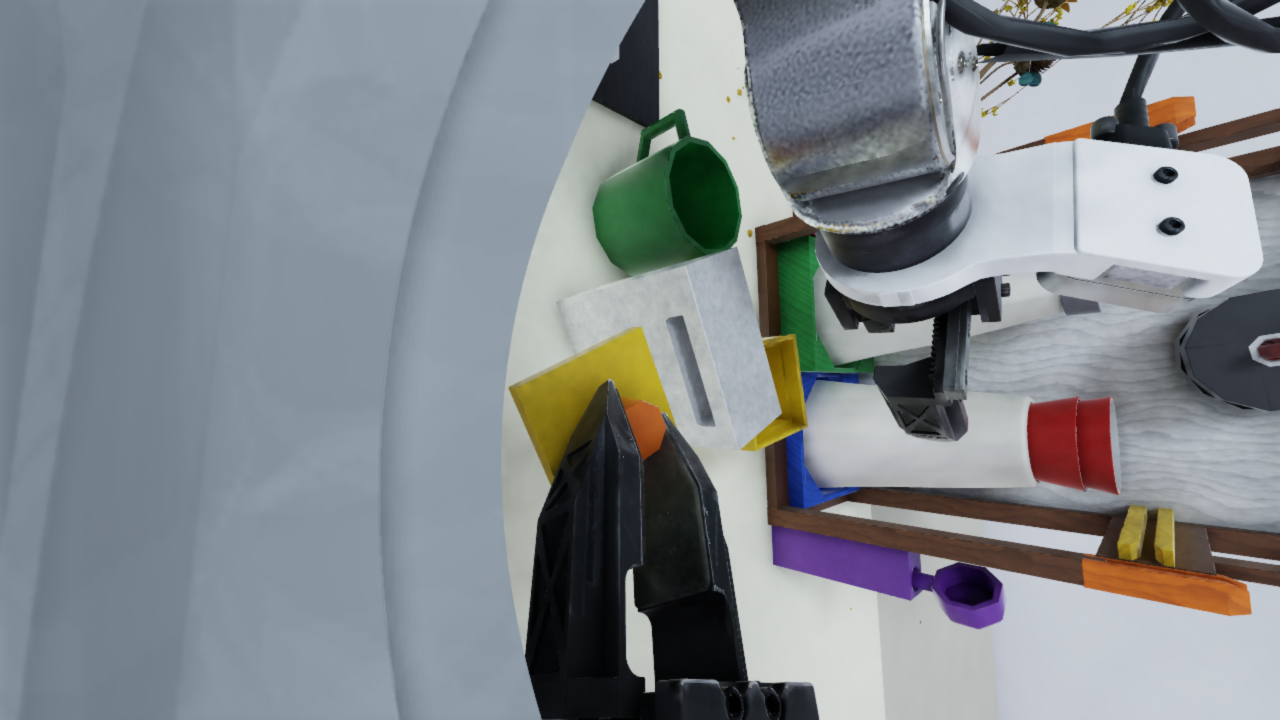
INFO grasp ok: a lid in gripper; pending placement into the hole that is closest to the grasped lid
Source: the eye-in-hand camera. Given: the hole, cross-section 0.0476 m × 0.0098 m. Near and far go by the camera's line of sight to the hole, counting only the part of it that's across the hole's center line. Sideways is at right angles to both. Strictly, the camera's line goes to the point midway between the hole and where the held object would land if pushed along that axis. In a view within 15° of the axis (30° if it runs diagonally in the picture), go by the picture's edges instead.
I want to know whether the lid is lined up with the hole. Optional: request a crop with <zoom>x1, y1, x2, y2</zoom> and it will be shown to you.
<zoom>400, 140, 750, 490</zoom>
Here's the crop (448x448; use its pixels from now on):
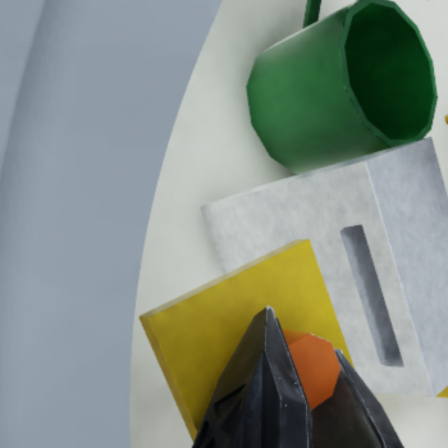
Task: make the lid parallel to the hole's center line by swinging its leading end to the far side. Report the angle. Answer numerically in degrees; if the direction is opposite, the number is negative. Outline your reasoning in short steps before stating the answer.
If it were straight, the lid would be seen about 49° from end-on
It's seen about 60° from end-on
Its rear end leans 60 - 49 = 11° to the far side, so its leading end points to the near side
=> 11
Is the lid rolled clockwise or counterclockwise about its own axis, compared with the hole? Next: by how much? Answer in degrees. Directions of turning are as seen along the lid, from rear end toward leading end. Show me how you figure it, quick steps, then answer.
Across its leading end, its midline runs from (300, 238) to (356, 394)
Matched to the hole, that would run from (299, 239) to (357, 394)
So it's rolled about 1° clockwise
=> 1° clockwise
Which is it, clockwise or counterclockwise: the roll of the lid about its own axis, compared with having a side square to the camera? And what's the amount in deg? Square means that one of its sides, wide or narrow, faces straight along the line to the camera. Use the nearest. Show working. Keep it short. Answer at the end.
Across its leading end, its midline runs from (300, 238) to (356, 394)
Square to the camera, that would run from (285, 245) to (373, 394)
So it's rolled about 21° clockwise
=> 21° clockwise
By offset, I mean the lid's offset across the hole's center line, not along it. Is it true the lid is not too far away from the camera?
Yes
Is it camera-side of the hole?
Yes.
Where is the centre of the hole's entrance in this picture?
(371, 298)
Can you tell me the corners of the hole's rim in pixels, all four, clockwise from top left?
(338, 228), (362, 224), (404, 367), (381, 366)
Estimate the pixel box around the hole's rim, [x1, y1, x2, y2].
[338, 224, 404, 367]
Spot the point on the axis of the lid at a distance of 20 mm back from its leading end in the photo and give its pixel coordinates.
(269, 354)
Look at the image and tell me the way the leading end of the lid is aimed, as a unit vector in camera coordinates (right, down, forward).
[0.76, -0.41, 0.50]
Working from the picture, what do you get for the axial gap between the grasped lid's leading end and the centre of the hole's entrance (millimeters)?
32.4
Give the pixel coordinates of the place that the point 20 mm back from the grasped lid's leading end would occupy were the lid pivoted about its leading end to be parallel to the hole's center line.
(276, 351)
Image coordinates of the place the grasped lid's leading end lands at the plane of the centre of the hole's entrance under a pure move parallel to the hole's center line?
(399, 277)
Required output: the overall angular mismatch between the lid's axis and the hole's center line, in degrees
11
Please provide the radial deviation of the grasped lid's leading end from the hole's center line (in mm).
14.3
